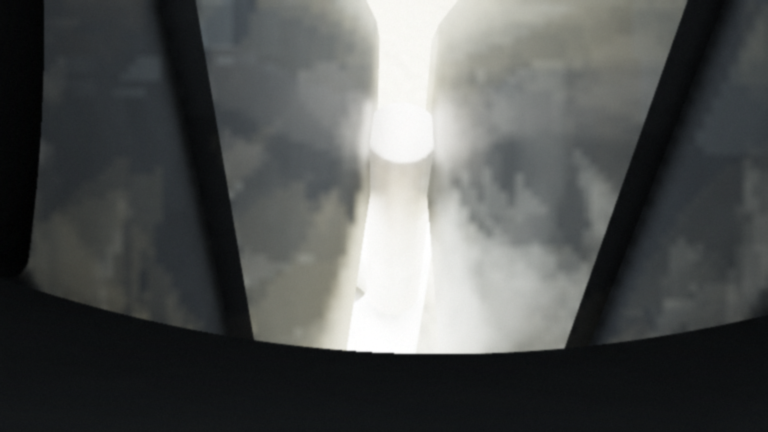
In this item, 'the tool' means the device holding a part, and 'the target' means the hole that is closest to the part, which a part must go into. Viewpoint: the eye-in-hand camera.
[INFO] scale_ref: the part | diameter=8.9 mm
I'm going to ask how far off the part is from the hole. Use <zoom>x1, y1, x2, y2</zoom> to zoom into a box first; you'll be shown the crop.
<zoom>230, 152, 510, 432</zoom>
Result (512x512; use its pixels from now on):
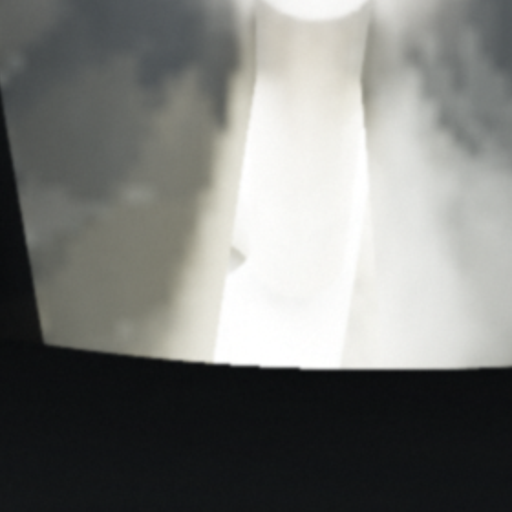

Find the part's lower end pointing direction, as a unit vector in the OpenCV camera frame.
[-0.01, 0.48, 0.88]

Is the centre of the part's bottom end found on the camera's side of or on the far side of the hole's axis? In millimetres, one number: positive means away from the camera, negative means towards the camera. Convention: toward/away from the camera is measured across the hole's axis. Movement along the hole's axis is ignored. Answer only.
-4.2

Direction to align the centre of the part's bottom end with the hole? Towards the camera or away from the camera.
away

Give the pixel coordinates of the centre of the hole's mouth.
[204, 229]

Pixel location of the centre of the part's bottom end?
[297, 254]

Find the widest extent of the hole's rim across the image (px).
106 px

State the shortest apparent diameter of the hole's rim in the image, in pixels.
97 px

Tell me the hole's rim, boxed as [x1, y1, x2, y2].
[151, 181, 257, 278]

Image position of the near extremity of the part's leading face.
[298, 299]

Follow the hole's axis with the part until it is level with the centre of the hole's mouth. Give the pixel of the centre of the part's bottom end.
[296, 268]

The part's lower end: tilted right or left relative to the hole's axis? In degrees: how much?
0°

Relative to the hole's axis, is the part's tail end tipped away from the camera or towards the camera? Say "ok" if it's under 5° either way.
ok

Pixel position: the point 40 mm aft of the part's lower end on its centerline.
[311, 26]
